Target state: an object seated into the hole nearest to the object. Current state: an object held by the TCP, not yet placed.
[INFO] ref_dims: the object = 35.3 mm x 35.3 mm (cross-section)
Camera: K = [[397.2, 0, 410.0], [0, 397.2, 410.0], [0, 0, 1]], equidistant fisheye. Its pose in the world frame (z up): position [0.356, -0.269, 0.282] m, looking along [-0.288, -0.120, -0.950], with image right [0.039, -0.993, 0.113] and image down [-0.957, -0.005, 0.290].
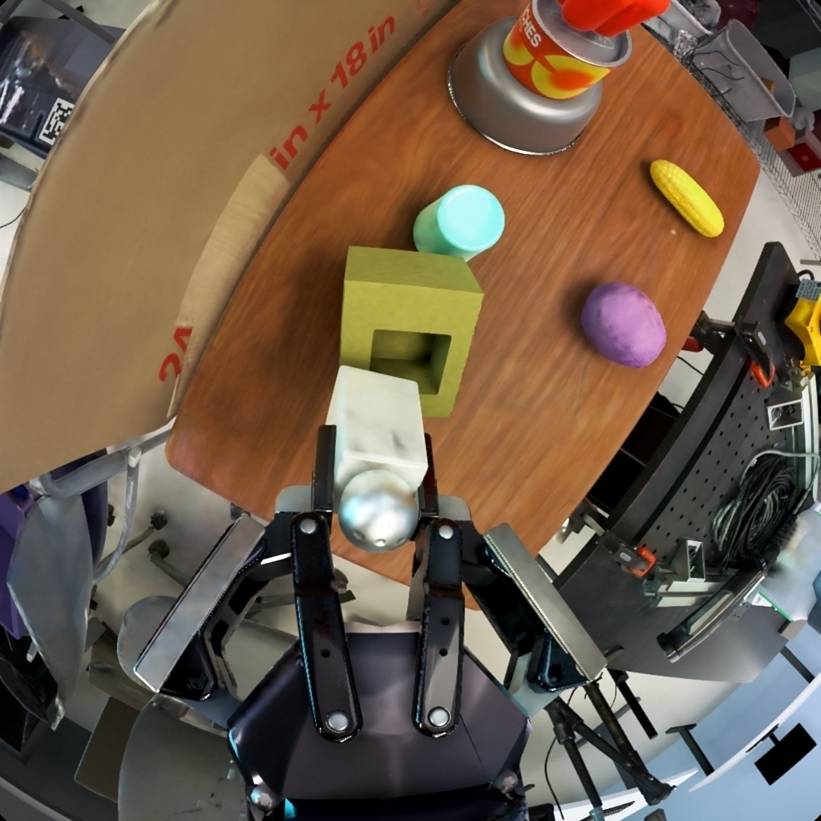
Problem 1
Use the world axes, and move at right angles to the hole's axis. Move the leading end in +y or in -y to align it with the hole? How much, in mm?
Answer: -y, 18.4 mm
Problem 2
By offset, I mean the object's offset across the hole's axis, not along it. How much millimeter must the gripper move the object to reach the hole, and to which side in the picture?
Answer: 19.4 mm to the right
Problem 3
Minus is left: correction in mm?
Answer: 19.4 mm
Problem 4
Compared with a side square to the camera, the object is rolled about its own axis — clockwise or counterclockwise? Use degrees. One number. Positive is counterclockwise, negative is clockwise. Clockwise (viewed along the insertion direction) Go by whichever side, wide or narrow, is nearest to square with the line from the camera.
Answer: -18.3
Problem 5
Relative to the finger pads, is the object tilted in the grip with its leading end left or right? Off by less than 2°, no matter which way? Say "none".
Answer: none
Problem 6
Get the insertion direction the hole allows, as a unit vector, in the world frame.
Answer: [0.43, 0.01, -0.90]
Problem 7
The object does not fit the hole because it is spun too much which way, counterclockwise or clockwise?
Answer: clockwise
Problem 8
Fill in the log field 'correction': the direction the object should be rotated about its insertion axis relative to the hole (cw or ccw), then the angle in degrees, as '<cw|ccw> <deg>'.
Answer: ccw 10.6
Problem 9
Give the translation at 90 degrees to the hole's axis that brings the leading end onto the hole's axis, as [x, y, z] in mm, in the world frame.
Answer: [9.6, -18.4, 4.5]
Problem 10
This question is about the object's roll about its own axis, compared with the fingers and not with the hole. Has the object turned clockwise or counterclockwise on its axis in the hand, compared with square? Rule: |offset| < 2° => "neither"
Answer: clockwise
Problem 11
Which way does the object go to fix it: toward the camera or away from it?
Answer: Toward the camera, 8.5 mm.
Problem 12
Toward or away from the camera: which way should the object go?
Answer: Toward the camera
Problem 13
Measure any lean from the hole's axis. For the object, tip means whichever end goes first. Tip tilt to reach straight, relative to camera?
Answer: 11.0° toward the camera.
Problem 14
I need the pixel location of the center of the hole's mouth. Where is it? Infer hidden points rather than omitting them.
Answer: (407, 364)
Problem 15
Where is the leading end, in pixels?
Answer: (369, 406)
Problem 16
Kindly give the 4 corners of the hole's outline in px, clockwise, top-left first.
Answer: (373, 328), (452, 335), (437, 395), (367, 391)
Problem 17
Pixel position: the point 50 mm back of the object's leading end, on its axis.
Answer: (375, 479)
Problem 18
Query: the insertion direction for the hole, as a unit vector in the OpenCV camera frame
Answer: [-0.09, -0.67, 0.73]
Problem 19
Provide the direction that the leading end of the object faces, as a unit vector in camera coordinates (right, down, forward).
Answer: [-0.12, -0.52, 0.85]
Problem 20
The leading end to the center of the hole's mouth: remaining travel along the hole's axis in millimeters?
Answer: 18.5 mm
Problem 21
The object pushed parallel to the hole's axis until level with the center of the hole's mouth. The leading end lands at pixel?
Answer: (368, 381)
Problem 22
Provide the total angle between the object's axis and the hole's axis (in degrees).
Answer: 11.2°
